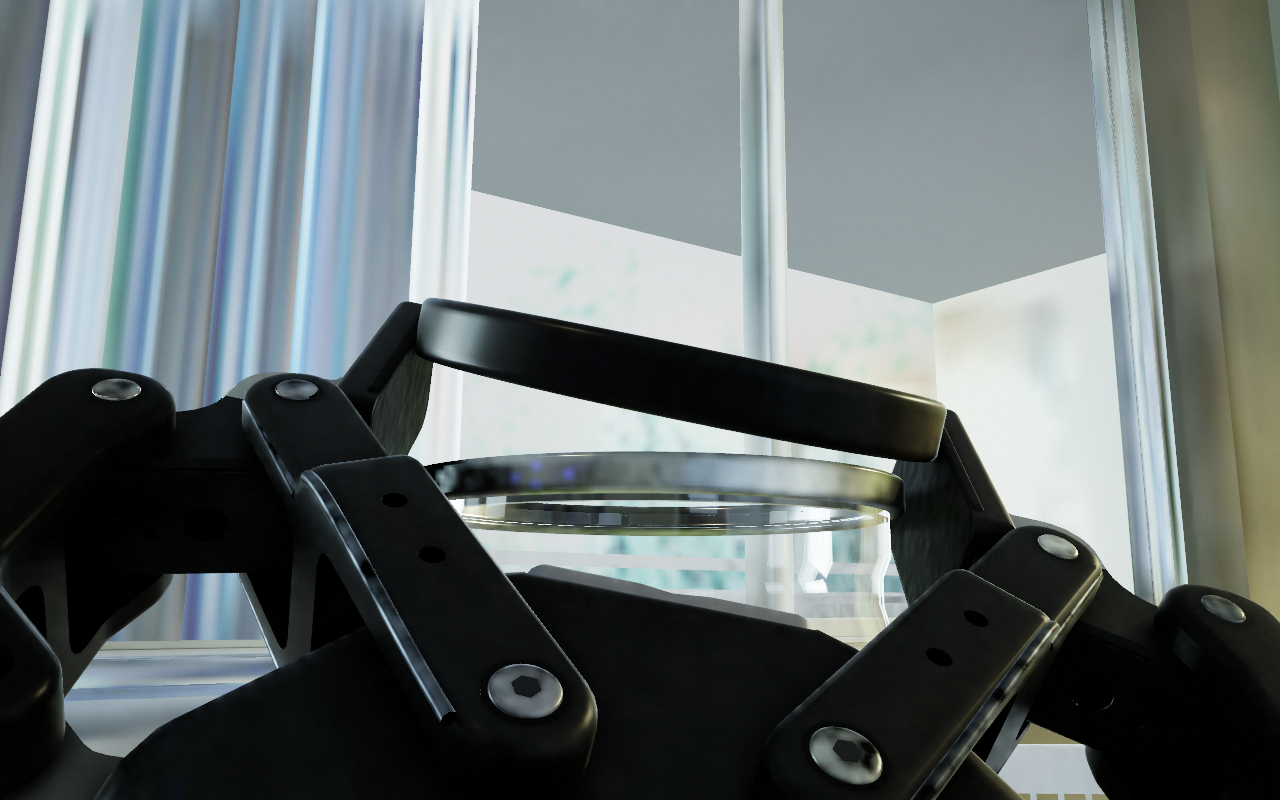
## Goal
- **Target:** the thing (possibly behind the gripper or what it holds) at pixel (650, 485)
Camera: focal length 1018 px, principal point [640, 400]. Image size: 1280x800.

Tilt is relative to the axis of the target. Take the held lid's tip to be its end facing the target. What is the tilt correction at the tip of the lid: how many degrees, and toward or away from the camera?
13.0° toward the camera
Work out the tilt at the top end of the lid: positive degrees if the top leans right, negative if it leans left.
+11.4°
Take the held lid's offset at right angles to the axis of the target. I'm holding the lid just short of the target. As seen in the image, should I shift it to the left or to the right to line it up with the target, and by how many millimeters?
To the left, 3.4 mm
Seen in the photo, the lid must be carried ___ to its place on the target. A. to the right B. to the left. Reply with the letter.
B
